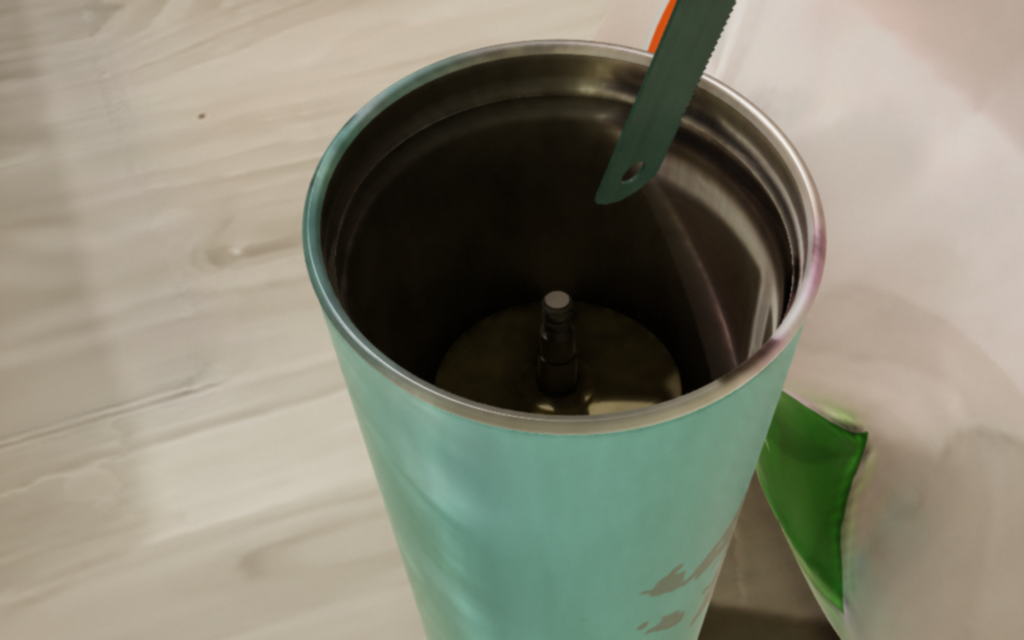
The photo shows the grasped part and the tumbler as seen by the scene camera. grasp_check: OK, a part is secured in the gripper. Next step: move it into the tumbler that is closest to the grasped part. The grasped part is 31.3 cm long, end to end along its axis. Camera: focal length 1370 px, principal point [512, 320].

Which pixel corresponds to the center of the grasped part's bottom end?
[616, 200]
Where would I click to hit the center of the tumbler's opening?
[563, 209]
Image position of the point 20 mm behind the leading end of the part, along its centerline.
[650, 124]
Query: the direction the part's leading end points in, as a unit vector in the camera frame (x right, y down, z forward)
[-0.21, 0.55, 0.81]
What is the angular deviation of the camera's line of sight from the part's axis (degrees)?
42.2
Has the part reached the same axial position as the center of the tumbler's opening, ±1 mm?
No
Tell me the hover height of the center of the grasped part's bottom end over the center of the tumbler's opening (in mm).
4.9
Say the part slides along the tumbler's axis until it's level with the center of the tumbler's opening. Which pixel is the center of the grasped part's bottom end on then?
[614, 219]
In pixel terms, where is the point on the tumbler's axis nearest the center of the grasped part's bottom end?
[564, 190]
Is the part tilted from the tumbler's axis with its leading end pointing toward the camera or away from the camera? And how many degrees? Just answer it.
2.9° away
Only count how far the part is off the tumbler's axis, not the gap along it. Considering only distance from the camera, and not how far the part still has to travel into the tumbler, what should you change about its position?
Move it farther from the camera
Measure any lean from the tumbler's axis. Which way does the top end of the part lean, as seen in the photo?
Right
